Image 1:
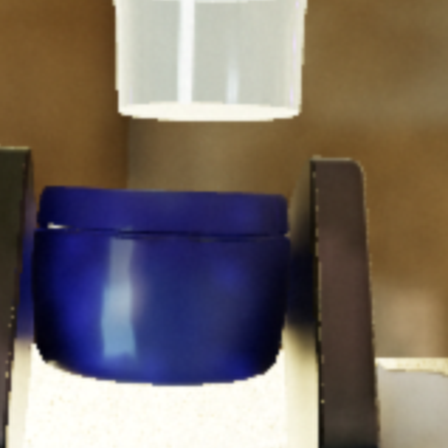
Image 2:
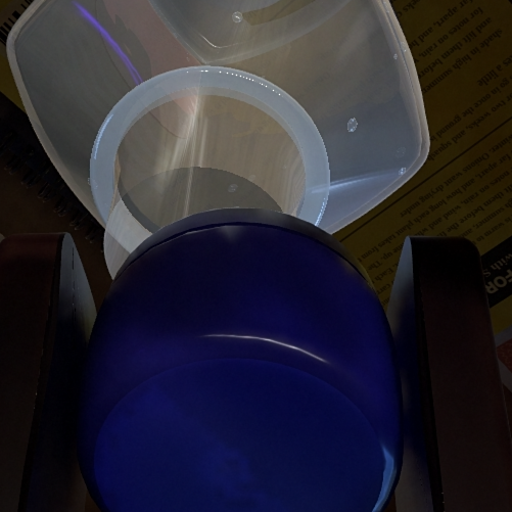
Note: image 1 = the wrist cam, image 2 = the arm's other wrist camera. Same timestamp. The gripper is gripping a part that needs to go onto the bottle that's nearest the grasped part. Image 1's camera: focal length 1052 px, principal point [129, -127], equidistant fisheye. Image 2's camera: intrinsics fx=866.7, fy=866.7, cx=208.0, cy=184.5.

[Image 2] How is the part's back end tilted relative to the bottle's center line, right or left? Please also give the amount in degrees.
right, 1°

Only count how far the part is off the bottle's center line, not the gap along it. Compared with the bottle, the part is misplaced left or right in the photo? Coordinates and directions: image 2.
Right

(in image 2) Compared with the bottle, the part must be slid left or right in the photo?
Left

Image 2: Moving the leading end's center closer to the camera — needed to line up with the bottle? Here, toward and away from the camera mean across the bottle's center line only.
yes
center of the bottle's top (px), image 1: [208, 113]
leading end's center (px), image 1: [164, 191]
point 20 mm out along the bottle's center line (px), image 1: [204, 270]
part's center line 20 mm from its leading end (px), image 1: [157, 351]
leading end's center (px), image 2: [242, 323]
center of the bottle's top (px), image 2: [199, 253]
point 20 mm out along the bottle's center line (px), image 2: [183, 361]
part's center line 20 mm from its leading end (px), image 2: [238, 456]
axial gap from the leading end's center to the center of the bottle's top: 10 mm
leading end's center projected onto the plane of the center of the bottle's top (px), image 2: [245, 272]
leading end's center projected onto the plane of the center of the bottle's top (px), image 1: [166, 110]

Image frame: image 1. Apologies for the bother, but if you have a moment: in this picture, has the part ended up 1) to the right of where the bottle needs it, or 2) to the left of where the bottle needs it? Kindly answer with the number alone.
2

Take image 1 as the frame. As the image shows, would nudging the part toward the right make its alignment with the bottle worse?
No
